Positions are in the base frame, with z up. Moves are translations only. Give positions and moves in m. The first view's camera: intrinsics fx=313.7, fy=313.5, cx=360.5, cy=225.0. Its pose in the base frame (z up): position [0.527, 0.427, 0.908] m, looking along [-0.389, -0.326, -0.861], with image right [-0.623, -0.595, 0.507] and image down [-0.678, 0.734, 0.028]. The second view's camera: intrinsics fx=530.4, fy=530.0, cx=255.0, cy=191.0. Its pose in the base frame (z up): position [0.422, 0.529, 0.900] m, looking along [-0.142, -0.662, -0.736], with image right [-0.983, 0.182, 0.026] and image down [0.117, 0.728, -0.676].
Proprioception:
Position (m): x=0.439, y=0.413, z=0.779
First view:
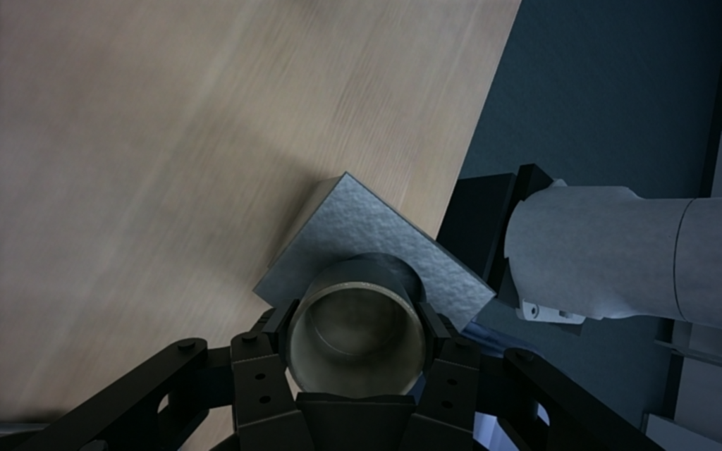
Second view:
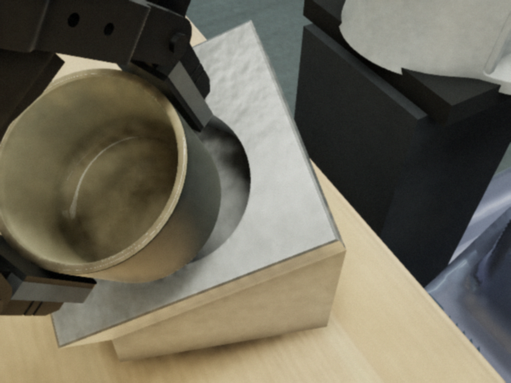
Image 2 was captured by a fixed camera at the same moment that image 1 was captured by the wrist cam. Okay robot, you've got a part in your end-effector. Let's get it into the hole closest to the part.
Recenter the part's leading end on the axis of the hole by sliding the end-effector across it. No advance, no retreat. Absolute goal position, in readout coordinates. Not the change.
x=0.433, y=0.408, z=0.784
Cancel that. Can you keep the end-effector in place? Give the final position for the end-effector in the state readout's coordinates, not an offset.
x=0.439, y=0.413, z=0.779
